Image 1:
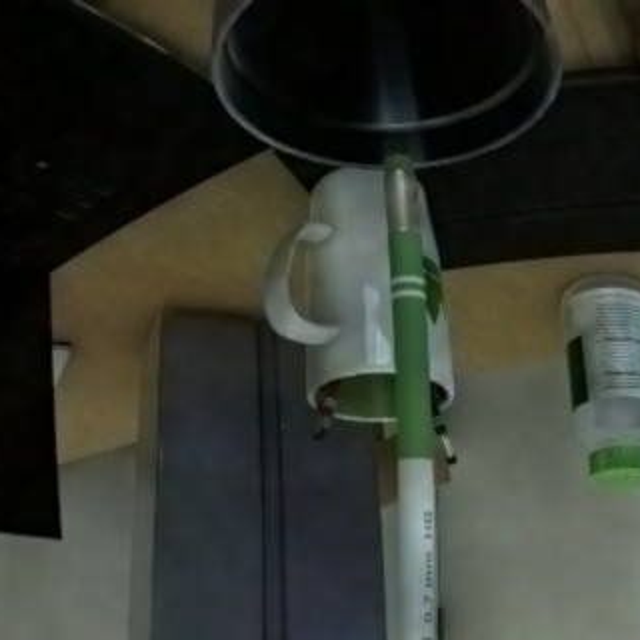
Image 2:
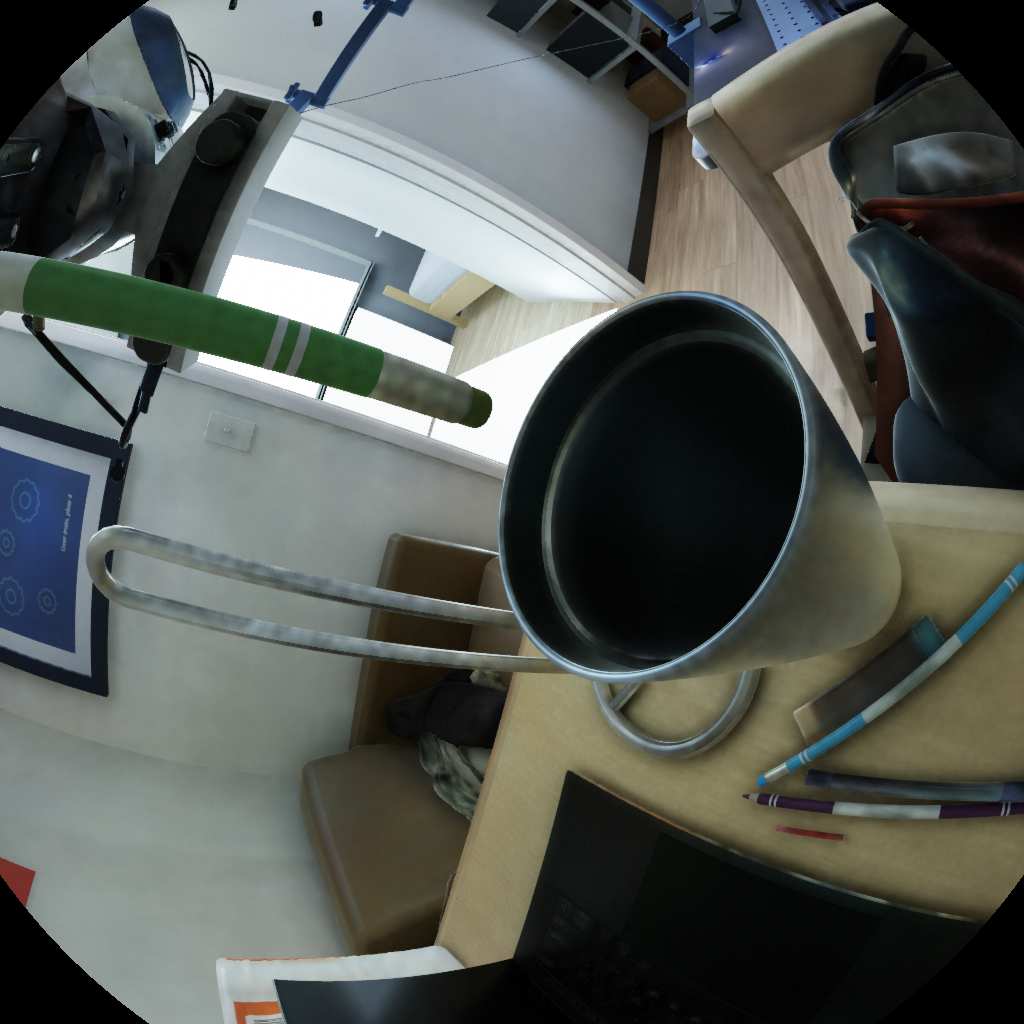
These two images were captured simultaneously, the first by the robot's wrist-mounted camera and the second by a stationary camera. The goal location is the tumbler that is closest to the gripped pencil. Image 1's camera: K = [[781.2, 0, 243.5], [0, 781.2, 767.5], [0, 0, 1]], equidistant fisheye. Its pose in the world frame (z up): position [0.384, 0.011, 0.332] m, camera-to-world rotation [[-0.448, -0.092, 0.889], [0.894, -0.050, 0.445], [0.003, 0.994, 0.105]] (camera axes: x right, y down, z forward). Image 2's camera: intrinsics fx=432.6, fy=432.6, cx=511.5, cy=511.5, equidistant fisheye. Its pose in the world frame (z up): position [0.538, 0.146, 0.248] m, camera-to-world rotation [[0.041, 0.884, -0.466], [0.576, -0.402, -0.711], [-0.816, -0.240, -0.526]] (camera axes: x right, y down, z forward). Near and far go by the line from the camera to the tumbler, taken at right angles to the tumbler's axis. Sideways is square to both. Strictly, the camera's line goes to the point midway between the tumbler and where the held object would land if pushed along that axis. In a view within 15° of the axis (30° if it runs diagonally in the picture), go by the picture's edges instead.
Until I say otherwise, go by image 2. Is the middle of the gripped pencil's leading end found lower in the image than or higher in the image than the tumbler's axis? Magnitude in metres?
0.0002 m higher
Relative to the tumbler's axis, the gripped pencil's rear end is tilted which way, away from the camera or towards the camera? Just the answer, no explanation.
towards
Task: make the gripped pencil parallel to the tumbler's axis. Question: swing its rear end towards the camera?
no
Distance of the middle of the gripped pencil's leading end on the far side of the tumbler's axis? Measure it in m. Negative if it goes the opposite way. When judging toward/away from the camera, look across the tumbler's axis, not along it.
0.0015
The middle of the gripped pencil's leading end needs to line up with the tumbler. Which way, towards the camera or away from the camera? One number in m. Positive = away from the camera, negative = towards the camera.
-0.0015
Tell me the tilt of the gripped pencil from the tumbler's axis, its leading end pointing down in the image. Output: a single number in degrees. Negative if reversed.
-1.6
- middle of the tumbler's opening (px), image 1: [388, 76]
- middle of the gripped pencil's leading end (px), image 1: [398, 158]
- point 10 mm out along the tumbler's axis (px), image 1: [391, 105]
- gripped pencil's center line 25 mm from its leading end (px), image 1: [406, 260]
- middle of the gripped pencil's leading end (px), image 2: [483, 411]
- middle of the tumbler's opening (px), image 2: [611, 467]
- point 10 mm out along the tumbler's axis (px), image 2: [573, 450]
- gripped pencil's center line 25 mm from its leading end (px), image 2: [335, 361]
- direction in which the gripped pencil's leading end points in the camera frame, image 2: [0.74, 0.15, 0.65]
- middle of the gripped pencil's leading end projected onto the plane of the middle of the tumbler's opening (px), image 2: [607, 464]
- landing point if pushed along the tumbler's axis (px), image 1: [387, 71]
